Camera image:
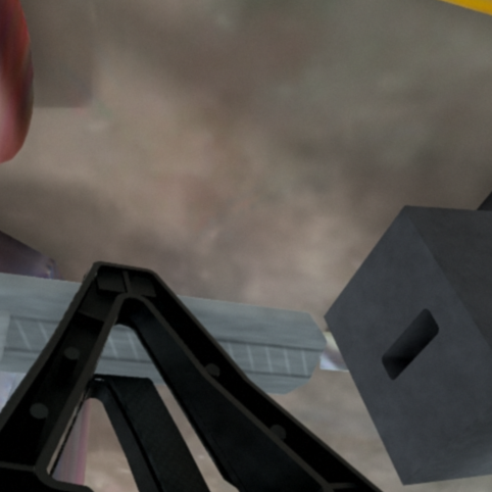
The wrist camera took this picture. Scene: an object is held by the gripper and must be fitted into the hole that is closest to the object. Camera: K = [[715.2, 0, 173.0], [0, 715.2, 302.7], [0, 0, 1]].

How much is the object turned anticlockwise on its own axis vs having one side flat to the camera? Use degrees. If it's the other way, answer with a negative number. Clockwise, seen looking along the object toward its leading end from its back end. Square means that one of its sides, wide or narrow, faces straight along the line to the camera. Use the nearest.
-34.3
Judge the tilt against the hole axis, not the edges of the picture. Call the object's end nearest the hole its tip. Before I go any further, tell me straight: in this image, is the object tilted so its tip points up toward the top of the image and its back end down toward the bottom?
No
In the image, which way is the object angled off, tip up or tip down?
Tip down
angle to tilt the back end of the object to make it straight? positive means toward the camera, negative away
+2.7°
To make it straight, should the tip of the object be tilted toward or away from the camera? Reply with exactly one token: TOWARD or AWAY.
AWAY
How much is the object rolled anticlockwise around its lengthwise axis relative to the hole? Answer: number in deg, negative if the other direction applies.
+16.9
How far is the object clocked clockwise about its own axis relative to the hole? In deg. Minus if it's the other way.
-16.9
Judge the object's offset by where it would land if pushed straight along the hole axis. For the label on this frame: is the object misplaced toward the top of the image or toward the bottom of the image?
Bottom
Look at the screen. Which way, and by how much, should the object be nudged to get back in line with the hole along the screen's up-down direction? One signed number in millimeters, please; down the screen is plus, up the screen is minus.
-2.0 mm
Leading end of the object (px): x=314, y=356
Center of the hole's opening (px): x=408, y=345
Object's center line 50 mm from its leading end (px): x=109, y=333
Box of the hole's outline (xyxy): [380, 305, 440, 382]
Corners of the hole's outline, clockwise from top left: x=426, y=305, x=440, y=330, x=392, y=382, x=380, y=358
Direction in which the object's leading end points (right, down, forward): [0.93, 0.12, 0.34]
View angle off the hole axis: 48.9°
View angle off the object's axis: 58.9°
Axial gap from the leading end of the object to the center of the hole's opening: 28.1 mm
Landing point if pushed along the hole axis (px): x=408, y=353
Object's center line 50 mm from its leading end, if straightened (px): x=111, y=363
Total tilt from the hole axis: 7.7°
